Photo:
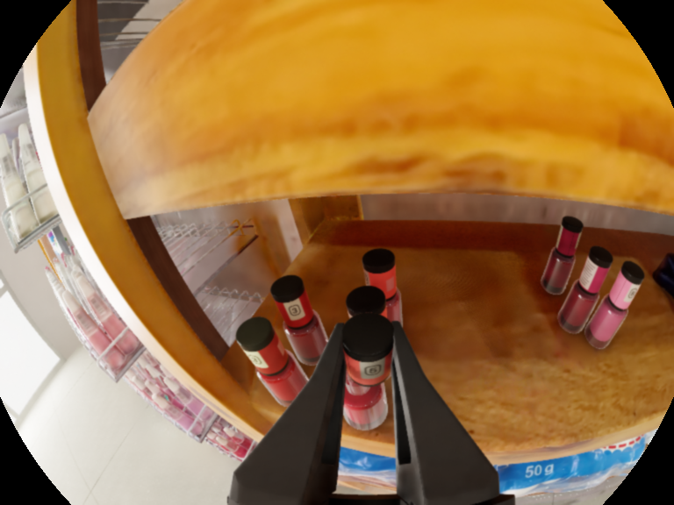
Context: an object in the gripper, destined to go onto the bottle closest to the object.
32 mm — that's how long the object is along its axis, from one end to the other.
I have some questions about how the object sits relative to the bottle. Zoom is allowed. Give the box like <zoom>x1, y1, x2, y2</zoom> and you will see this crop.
<zoom>310, 290, 410, 390</zoom>
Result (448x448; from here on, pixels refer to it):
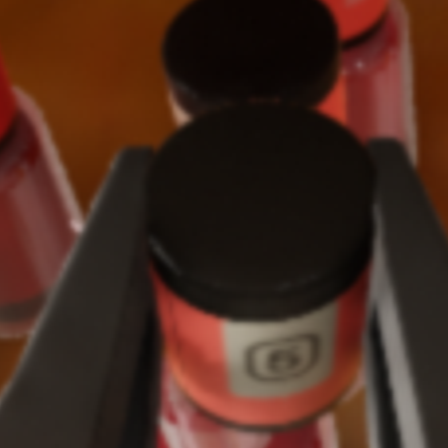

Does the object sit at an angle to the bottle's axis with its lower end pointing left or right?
left

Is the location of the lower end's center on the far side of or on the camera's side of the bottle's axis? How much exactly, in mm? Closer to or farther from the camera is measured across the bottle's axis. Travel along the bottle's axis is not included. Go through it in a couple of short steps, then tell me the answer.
Lower end at (266, 347), bottle at (206, 382)
Gap along the axis ≈ 4.1 mm
Pushed straight on, it lands at (269, 364)
Its miss has a component of 4.2 px away from the camera
Scale that way ≈ 7.35 px/mm
Offset = 4.2 / 7.35 = 0.6 mm
So: far side, 0.6 mm

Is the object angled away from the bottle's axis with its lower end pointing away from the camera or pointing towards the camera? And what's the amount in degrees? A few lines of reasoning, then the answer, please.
If it were straight, the object would be seen about 31° from end-on
It's seen about 27° from end-on
Its top leans 31 - 27 = 4° towards the camera, so its lower end points away from the camera
So: away, 4 degrees

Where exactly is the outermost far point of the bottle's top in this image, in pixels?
(197, 336)

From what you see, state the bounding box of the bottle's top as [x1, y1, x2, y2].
[149, 335, 264, 432]

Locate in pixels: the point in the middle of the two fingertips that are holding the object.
(261, 173)

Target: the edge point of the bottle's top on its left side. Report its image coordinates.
(149, 394)

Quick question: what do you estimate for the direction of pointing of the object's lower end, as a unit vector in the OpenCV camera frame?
[0.12, 0.80, 0.59]

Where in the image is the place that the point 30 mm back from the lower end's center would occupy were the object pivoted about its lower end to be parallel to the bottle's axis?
(236, 183)
